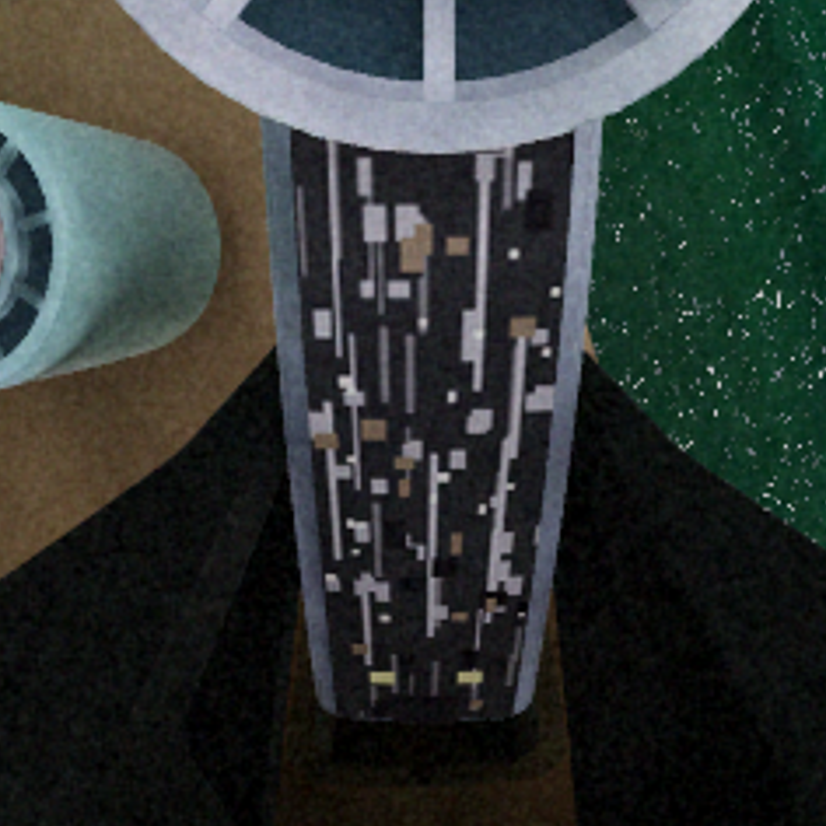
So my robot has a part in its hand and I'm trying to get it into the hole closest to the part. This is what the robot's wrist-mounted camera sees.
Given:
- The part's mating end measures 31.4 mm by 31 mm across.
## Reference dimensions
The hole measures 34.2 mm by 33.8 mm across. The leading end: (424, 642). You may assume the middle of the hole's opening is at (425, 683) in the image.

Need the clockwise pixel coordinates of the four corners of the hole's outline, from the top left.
(326, 611), (521, 608), (545, 760), (309, 764)

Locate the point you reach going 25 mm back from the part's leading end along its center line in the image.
(426, 533)

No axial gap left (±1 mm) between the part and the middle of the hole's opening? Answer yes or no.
no

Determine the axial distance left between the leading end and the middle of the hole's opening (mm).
11

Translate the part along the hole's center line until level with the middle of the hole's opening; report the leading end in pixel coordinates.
(424, 683)

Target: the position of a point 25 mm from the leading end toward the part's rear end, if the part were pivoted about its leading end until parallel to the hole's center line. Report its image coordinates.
(424, 524)

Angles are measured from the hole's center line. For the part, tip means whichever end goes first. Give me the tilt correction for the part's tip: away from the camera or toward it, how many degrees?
Toward the camera, 4°

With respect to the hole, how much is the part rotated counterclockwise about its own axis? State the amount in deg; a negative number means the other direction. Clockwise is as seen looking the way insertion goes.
-1

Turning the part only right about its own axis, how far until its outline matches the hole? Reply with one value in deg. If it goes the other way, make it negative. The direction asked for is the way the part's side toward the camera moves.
1
